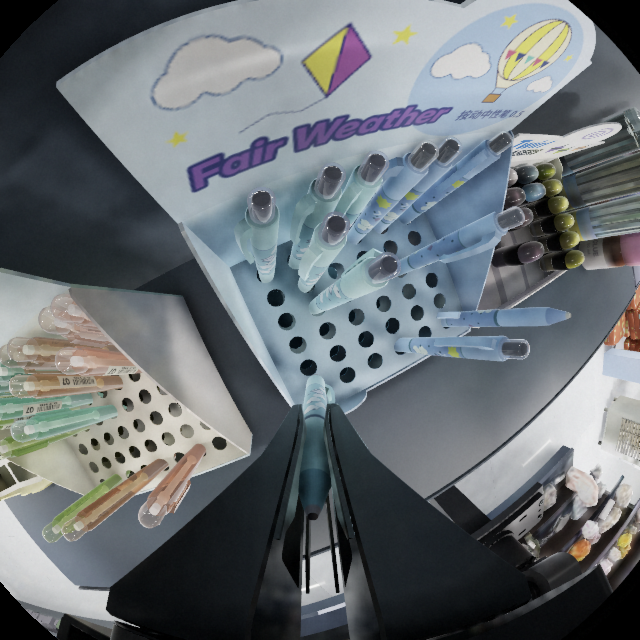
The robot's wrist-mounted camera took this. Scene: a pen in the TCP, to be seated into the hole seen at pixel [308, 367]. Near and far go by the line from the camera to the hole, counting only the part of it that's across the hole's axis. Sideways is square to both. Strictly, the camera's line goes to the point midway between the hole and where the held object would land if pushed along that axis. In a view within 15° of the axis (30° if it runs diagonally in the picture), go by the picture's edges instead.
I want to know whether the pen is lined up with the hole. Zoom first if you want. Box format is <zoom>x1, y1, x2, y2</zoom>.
<zoom>260, 320, 360, 420</zoom>
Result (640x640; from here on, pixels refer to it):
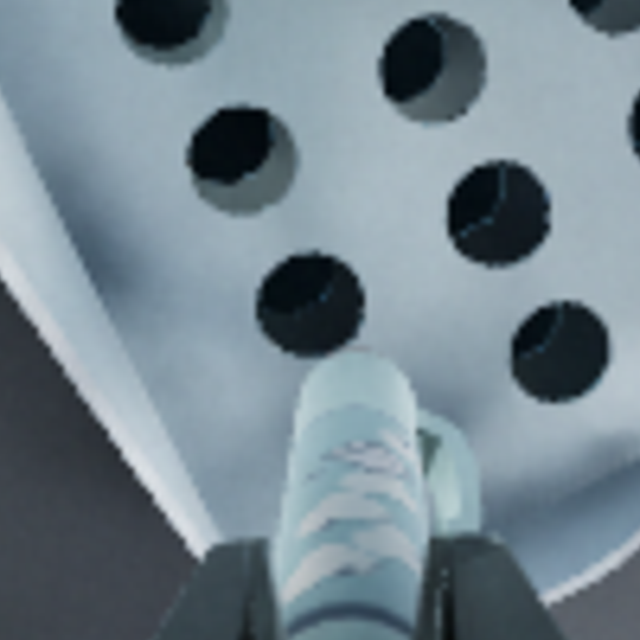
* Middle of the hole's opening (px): [311, 306]
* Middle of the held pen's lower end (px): [357, 380]
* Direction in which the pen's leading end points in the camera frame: [-0.01, 0.00, 1.00]
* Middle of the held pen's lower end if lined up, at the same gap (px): [313, 309]
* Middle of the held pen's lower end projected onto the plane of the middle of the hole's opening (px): [354, 376]
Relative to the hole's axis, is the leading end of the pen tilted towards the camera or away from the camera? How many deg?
Away, 7 degrees
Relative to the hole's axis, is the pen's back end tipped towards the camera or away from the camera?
Towards
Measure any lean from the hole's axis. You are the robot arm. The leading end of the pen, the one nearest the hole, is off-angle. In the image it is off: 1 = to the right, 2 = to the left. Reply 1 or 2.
1
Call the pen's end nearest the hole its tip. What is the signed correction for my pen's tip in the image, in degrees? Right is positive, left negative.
-6°
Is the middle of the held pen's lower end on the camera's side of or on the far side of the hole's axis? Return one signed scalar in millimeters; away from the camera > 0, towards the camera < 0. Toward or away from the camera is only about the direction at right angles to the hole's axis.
9.1
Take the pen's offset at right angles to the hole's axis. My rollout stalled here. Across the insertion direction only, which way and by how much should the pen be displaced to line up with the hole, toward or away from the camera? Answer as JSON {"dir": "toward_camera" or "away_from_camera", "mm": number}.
{"dir": "toward_camera", "mm": 9.1}
